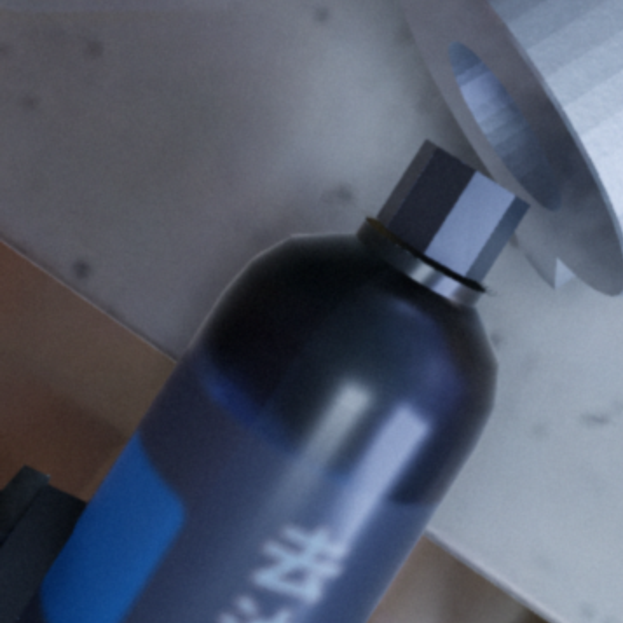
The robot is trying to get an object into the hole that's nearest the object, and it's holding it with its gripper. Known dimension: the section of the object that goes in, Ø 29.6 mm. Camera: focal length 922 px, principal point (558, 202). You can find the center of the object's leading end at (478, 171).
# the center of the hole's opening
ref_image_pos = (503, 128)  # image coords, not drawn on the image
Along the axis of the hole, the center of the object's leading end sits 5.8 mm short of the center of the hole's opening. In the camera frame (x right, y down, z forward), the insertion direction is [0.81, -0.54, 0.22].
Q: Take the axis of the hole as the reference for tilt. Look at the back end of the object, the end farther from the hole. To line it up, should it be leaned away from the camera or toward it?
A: Toward it
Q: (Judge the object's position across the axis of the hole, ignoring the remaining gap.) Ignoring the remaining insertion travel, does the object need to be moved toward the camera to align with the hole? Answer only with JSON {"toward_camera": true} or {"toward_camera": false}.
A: {"toward_camera": true}
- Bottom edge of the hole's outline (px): (556, 212)
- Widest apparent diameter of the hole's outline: 200 px
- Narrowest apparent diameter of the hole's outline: 43 px
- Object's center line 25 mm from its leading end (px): (398, 296)
